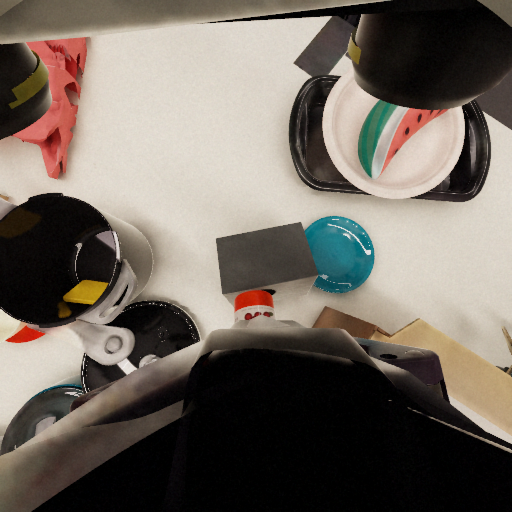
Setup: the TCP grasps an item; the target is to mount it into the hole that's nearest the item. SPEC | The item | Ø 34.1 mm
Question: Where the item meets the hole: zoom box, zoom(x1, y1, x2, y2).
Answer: zoom(200, 240, 300, 340)
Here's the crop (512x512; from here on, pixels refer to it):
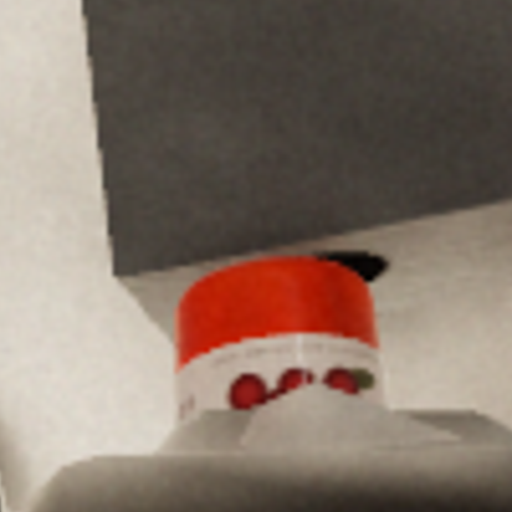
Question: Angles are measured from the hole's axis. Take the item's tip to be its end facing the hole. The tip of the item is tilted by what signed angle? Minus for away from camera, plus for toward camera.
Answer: -9.6°
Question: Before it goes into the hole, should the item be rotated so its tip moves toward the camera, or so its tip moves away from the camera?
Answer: It should be rotated so its tip moves toward the camera.
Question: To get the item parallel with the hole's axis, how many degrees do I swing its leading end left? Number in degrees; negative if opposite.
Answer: 4.2
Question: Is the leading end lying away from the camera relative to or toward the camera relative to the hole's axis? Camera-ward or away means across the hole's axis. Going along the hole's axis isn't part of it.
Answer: Toward
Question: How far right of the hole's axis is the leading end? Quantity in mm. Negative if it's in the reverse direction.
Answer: -5
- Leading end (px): (272, 292)
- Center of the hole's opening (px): (297, 282)
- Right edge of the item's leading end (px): (365, 280)
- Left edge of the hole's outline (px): (206, 300)
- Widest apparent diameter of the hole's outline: 184 px
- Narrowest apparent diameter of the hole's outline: 47 px
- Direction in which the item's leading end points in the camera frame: [-0.10, -0.82, 0.57]
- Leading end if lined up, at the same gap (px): (303, 312)
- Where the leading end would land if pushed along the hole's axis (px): (266, 260)
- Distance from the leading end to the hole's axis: 20 mm
